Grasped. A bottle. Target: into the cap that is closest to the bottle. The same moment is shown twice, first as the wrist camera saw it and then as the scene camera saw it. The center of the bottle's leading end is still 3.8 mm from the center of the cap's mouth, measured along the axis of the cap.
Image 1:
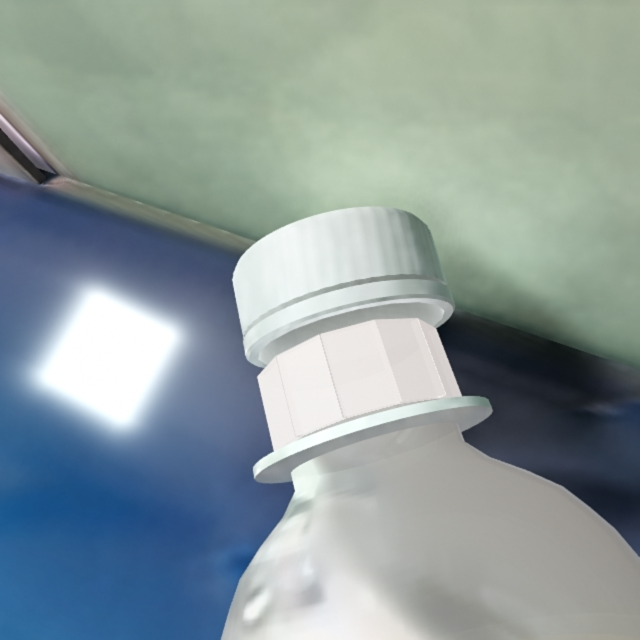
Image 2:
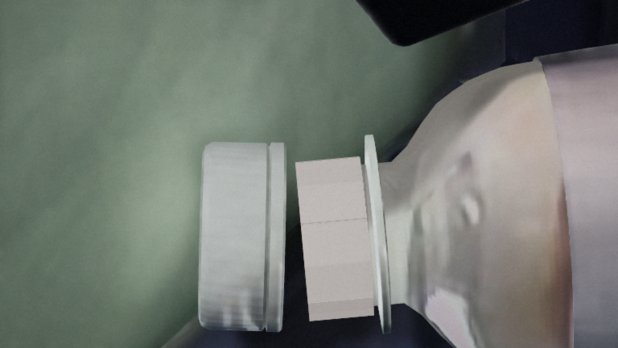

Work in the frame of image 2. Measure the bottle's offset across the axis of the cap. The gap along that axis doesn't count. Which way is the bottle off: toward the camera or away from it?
Toward the camera, 1.5 mm.
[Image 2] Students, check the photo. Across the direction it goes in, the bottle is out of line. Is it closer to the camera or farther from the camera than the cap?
Closer
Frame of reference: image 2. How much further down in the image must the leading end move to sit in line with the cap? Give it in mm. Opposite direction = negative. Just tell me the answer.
-0.8
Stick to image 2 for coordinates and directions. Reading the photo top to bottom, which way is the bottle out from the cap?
Toward the bottom
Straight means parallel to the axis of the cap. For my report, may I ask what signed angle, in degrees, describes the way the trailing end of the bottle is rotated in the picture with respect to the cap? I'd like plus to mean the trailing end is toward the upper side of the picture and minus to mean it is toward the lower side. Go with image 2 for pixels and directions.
+6.5°
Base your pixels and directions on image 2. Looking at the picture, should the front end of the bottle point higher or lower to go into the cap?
higher
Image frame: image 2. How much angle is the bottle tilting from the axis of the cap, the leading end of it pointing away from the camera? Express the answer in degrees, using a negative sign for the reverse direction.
1.6
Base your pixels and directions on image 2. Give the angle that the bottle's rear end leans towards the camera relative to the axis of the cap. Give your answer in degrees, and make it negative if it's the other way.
1.6
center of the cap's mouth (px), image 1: [351, 338]
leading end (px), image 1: [347, 360]
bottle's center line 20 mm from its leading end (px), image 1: [380, 470]
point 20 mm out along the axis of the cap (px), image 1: [379, 447]
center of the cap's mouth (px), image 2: [283, 236]
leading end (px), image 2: [302, 241]
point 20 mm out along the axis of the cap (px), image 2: [380, 239]
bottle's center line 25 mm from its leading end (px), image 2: [423, 229]
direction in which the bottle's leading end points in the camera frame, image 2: [-1.00, 0.09, 0.00]
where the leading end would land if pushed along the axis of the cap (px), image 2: [283, 240]
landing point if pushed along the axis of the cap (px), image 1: [342, 340]
